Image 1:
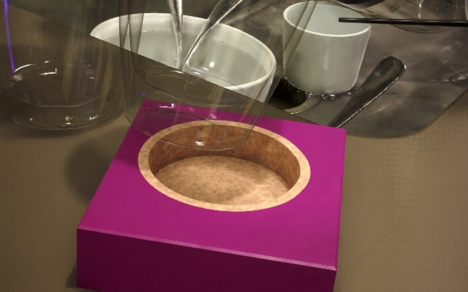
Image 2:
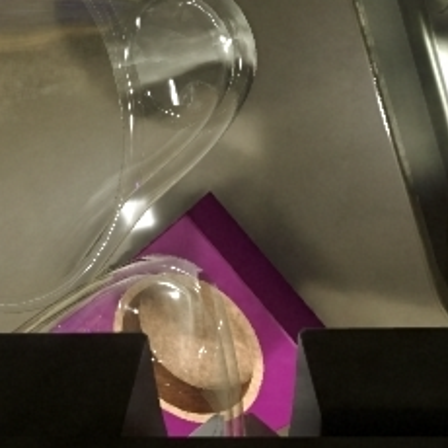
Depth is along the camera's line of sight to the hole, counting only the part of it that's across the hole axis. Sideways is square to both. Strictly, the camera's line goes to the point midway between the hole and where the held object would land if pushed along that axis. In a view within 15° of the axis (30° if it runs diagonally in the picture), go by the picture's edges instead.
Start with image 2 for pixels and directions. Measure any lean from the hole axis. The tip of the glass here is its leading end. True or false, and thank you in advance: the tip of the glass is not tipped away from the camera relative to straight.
False

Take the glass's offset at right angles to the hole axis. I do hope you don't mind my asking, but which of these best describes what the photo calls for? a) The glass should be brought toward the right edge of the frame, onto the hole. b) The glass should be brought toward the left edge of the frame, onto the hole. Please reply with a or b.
a

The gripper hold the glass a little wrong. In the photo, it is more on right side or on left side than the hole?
Left side

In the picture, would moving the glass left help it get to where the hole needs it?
No

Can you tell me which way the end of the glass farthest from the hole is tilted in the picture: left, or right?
Right

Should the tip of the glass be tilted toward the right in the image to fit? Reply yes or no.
yes

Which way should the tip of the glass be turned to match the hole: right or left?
Right

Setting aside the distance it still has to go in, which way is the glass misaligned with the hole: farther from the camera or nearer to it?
Nearer
